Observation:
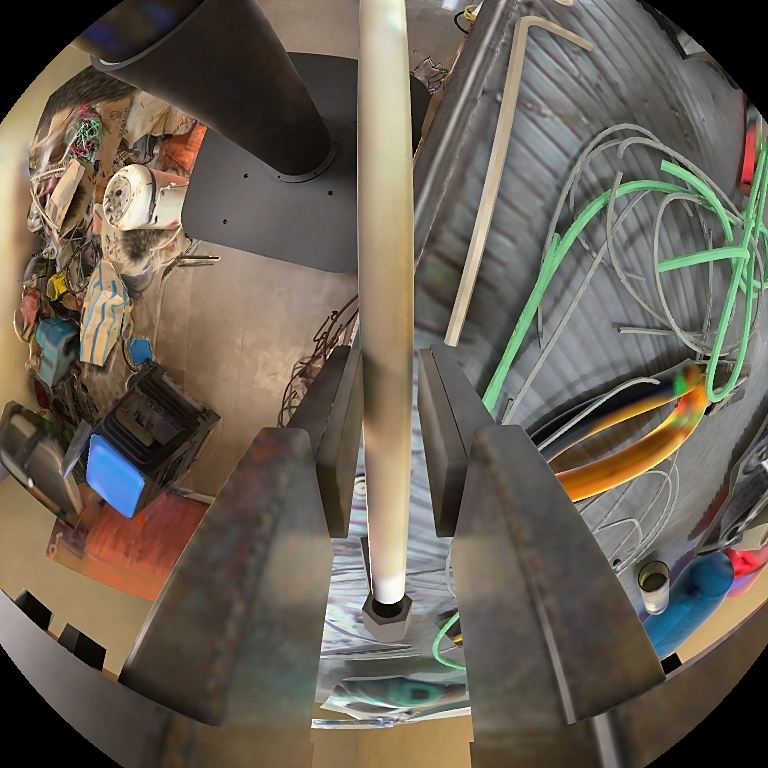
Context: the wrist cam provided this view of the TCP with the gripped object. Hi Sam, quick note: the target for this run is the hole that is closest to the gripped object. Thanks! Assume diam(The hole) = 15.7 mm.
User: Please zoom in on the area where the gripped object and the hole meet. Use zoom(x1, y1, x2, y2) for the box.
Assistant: zoom(310, 470, 480, 640)
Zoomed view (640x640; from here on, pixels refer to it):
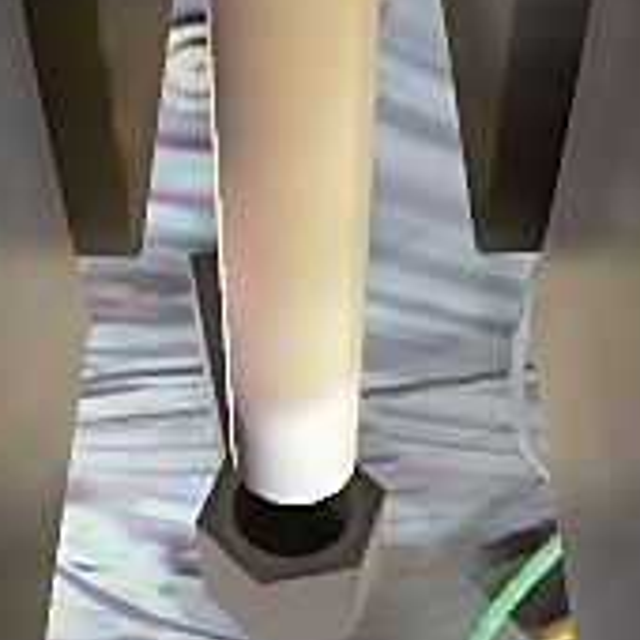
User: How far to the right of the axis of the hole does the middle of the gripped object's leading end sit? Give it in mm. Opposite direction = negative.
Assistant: 0
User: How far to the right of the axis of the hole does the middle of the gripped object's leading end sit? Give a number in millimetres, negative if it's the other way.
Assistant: 0
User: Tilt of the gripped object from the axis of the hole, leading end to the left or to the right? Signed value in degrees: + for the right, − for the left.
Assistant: 0
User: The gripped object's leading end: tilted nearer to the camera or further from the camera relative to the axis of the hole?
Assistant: Nearer
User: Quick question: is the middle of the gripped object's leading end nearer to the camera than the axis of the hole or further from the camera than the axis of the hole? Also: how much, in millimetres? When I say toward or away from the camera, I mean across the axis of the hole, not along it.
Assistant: Nearer, 2 mm
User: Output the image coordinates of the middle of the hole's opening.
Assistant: [291, 507]
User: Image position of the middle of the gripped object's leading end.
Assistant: [294, 458]
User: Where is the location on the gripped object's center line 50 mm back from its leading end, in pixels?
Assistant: [293, 171]
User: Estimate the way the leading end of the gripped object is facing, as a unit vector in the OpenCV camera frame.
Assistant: [0.01, 0.95, 0.32]
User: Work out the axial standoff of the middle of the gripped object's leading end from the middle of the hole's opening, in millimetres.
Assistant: 17 mm
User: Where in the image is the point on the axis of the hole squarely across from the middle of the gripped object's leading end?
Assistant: [291, 448]
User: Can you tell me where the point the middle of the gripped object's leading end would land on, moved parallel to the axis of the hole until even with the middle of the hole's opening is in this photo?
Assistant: [295, 516]
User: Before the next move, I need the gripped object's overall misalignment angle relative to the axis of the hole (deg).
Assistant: 4°
